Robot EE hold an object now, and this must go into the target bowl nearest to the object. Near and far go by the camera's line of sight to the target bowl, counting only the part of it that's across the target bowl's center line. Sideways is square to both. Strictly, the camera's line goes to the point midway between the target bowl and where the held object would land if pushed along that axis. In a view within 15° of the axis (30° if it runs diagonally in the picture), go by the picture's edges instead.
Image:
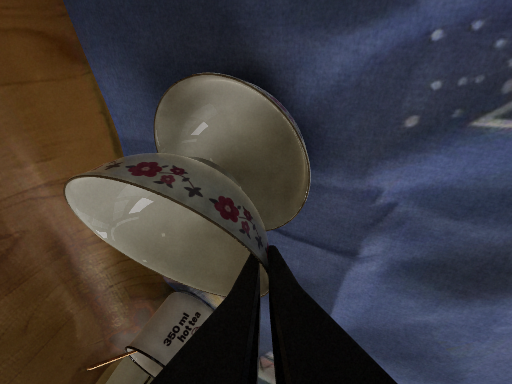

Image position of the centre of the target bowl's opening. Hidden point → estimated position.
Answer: (224, 165)
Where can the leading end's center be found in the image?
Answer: (207, 184)
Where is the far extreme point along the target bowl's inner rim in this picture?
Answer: (189, 200)
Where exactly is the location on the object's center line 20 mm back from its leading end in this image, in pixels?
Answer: (188, 216)
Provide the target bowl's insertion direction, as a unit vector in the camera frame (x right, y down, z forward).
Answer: [0.42, -0.56, 0.72]
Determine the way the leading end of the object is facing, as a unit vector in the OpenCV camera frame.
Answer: [0.33, -0.75, 0.57]
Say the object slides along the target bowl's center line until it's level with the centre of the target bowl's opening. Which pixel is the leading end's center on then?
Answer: (220, 171)
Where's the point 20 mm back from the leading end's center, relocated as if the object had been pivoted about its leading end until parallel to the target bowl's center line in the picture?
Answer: (183, 208)
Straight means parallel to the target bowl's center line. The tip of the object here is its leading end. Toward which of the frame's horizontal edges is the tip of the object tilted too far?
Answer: Toward the top edge
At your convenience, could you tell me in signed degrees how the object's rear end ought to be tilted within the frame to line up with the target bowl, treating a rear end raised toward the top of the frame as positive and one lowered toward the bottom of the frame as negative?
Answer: +13°
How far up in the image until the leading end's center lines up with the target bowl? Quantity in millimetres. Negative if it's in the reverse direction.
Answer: 0.8
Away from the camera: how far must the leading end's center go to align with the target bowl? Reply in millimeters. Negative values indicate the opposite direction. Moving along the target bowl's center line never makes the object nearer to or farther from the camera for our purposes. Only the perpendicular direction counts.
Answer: -5.3
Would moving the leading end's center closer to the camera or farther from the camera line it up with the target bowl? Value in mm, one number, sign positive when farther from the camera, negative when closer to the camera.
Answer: -5.3
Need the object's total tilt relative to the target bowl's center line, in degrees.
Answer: 15
